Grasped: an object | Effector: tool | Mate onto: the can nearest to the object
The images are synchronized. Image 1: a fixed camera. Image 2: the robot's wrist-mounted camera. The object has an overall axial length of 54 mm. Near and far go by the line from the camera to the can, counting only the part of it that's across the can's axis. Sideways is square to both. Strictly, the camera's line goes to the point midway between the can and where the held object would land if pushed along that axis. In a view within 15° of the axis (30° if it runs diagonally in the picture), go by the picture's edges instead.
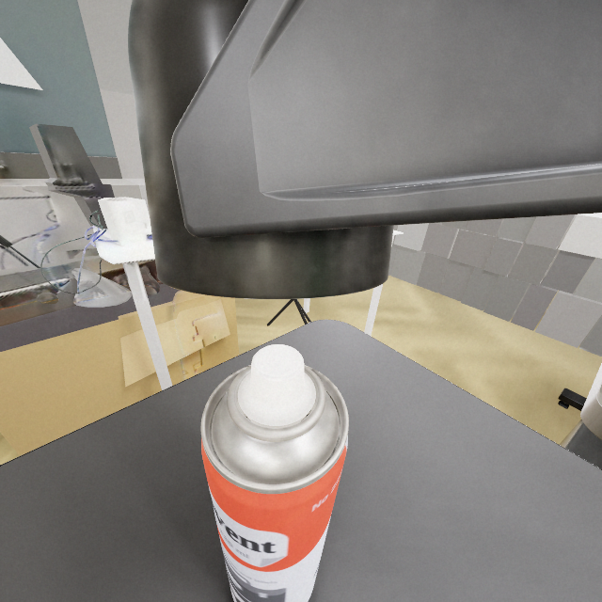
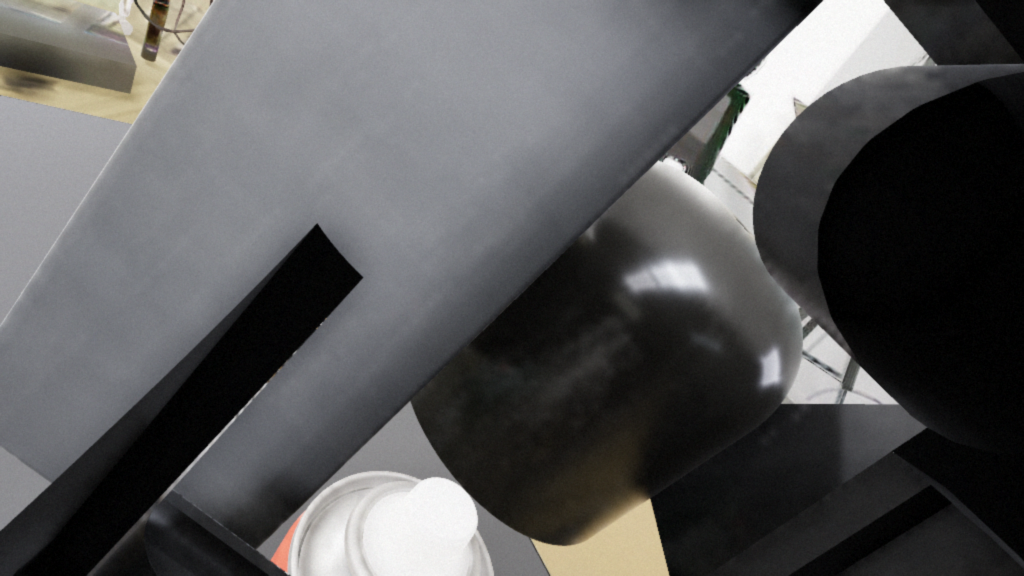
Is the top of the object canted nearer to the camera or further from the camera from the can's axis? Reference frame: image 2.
Further

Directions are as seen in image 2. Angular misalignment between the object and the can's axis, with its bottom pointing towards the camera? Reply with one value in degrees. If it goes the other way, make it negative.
+6

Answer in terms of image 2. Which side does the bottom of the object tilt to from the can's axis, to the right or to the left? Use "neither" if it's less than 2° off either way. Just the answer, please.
Left

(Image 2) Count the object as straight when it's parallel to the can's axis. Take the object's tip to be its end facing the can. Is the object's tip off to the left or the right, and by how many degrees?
The left, 11°

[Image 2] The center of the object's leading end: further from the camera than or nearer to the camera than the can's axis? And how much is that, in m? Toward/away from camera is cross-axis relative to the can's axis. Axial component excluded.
Further, 0.0002 m

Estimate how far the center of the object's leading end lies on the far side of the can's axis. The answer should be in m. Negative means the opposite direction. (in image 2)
+0.0002
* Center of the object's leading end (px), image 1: (277, 269)
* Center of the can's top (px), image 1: (278, 359)
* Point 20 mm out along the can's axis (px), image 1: (279, 302)
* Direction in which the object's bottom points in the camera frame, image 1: [-0.02, 0.96, 0.29]
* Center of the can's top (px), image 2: (446, 508)
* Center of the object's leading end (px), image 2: (512, 412)
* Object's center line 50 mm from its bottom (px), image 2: (724, 239)
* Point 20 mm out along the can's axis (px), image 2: (491, 450)
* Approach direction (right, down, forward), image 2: [-0.50, 0.73, 0.46]
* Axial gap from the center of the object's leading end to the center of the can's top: 0.0302 m
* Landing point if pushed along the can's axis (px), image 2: (441, 502)
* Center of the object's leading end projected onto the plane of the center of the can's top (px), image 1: (275, 362)

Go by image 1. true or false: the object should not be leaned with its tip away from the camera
false
